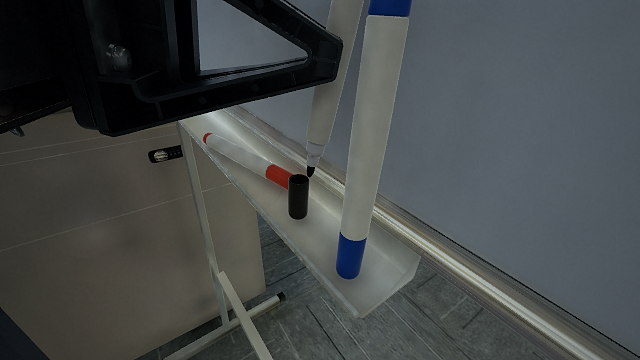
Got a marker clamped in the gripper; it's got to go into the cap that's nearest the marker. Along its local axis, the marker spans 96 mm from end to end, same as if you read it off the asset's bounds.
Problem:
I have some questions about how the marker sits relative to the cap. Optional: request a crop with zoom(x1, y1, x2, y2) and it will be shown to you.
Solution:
zoom(260, 110, 360, 210)
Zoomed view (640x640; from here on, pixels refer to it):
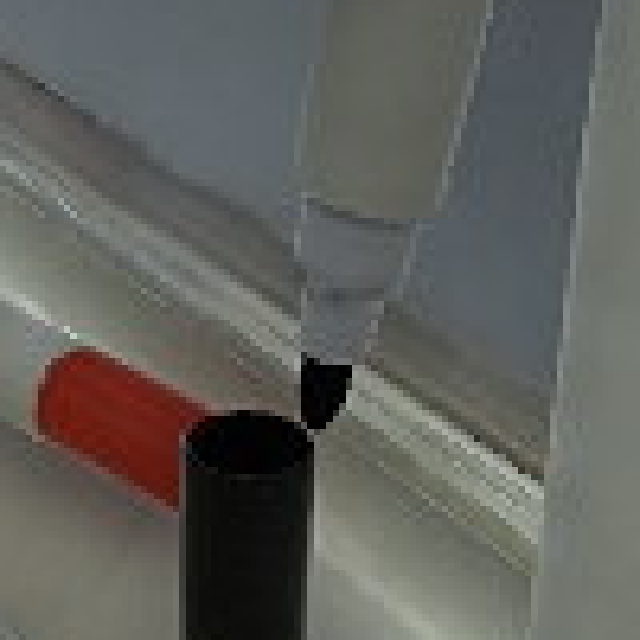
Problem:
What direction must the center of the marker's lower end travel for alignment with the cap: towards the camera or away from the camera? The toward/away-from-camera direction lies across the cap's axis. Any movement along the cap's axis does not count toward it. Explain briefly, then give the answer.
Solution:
Lower end at (313, 429), cap at (247, 442)
Gap along the axis ≈ 3.3 mm
Pushed straight in, it lands at (313, 465)
Its miss has a component of 22.6 px towards the camera
Scale that way ≈ 6.81 px/mm
Offset = 22.6 / 6.81 = 3.3 mm
Answer: away
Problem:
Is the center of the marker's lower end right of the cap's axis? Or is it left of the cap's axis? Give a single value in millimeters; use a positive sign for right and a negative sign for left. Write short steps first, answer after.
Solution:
Lower end at (313, 429), cap at (247, 442)
Gap along the axis ≈ 3.3 mm
Pushed straight in, it lands at (313, 465)
Its miss has a component of 65.7 px right
Scale that way ≈ 12.89 px/mm
Offset = 65.7 / 12.89 = 5.1 mm
Answer: +5.1
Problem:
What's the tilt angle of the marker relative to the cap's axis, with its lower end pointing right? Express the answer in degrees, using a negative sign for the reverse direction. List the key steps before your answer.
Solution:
Lower end at (313, 429)
30 mm back along its center line: (396, 53)
If it were straight, that would be at (321, 45)
The difference has a component of 75.1 px right
At about 14.92 px/mm, that's 75.1 / 14.92 = 5.0 mm
Its back end leans asin(5.0 / 30) = 10° that way, so its lower end points left
Answer: -10
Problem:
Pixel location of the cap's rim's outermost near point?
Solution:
(246, 474)
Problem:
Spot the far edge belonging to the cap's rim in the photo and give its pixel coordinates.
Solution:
(248, 413)
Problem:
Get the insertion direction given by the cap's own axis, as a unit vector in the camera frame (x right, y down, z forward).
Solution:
[-0.04, 0.85, 0.52]
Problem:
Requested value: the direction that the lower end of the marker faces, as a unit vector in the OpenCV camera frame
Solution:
[-0.20, 0.84, 0.51]
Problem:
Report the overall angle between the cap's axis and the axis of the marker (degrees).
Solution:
10 deg
